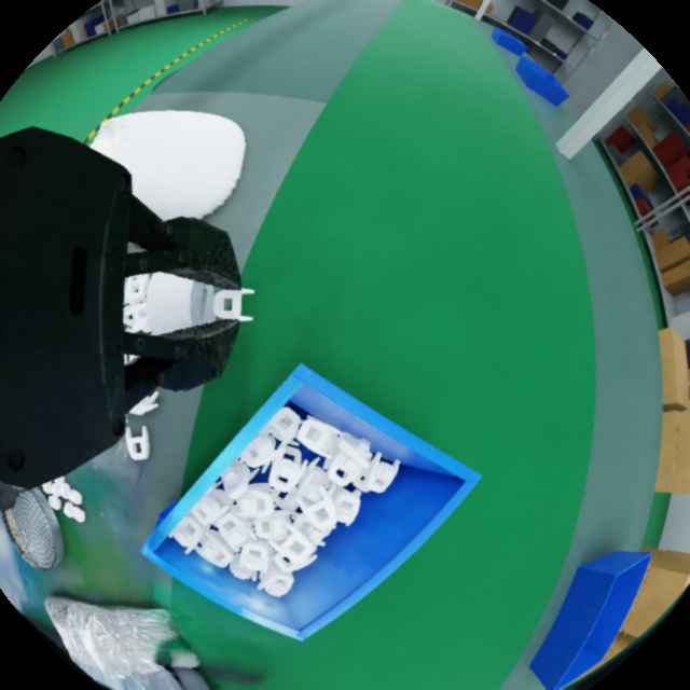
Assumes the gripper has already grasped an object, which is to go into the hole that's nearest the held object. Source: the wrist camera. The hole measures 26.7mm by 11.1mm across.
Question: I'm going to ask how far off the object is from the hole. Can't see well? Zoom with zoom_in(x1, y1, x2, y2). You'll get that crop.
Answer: zoom_in(160, 250, 270, 360)
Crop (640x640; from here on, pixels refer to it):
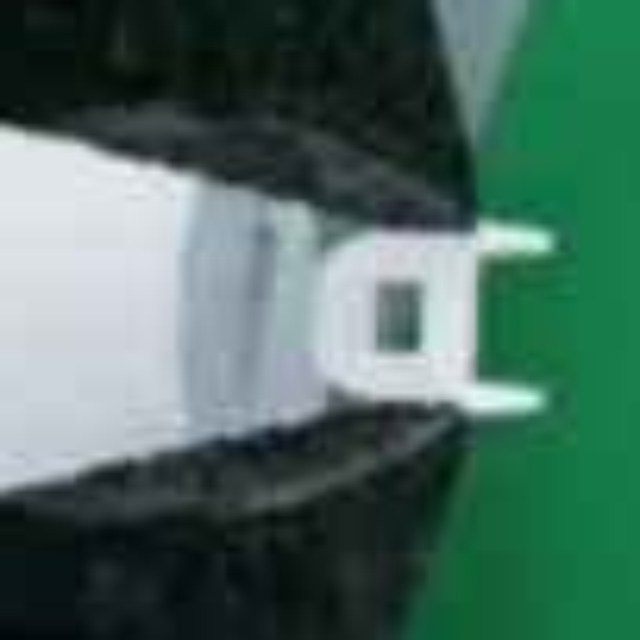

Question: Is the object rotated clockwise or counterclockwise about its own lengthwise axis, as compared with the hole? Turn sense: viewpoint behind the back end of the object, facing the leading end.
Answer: Counterclockwise

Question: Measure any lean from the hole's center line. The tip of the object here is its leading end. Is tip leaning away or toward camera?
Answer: away

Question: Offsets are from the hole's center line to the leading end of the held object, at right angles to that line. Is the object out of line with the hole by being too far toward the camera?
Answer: Yes

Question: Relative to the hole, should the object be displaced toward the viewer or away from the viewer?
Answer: Away from the viewer
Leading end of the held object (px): (326, 315)
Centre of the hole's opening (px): (254, 309)
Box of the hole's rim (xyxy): [228, 203, 280, 415]
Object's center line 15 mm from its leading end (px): (428, 317)
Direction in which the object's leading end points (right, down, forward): [-0.99, -0.07, 0.12]
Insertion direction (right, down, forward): [-0.99, -0.05, -0.16]
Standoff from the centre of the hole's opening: 15.4 mm
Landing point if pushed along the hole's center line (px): (215, 312)
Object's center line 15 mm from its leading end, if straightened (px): (439, 318)
